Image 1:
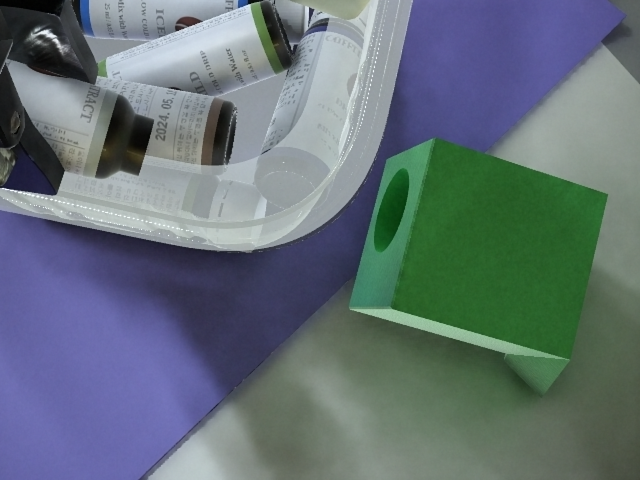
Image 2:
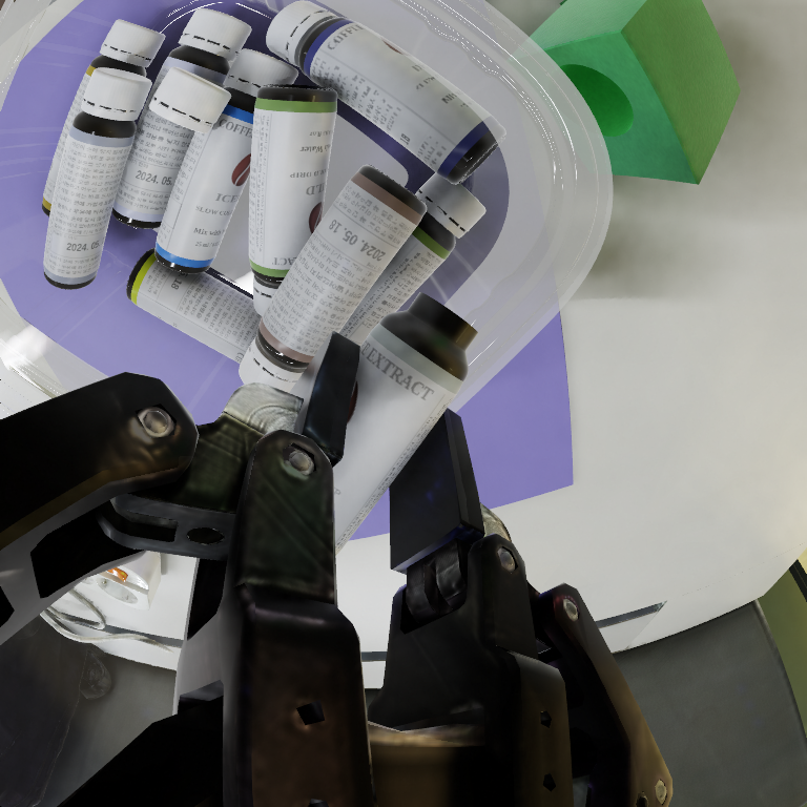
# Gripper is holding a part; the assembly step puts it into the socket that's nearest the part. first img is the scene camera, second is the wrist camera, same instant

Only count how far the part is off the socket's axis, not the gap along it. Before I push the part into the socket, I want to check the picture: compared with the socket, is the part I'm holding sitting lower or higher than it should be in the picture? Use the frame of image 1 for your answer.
lower
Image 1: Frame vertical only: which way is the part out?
Toward the bottom
